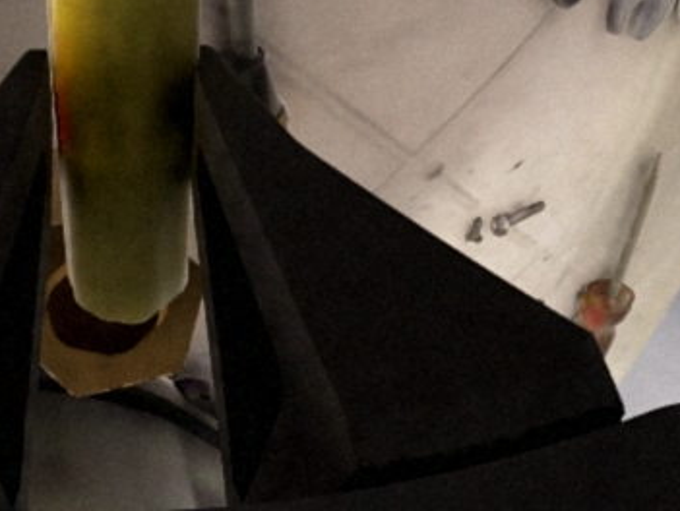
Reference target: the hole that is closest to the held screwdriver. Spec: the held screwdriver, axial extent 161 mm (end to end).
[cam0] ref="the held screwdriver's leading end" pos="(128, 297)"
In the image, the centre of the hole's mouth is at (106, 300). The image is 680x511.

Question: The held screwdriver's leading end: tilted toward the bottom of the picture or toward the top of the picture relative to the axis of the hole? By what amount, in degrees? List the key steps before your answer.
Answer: Leading end at (128, 297)
50 mm back along its center line: (126, 73)
If it were straight, that would be at (155, 245)
The difference has a component of 188.8 px toward the top of the picture
At about 7.36 px/mm, that's 188.8 / 7.36 = 25.7 mm
Its tail end leans asin(25.7 / 50) = 31° that way, so its leading end points toward the bottom of the picture
Final answer: Down, 31°
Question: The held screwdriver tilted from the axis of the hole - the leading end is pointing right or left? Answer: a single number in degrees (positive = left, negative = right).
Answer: -3
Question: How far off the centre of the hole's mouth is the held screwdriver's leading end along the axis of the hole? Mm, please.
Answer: Unclear when looking along the axis: about 0 to 6 mm. A look from the side would settle it.
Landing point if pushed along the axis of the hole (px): (127, 299)
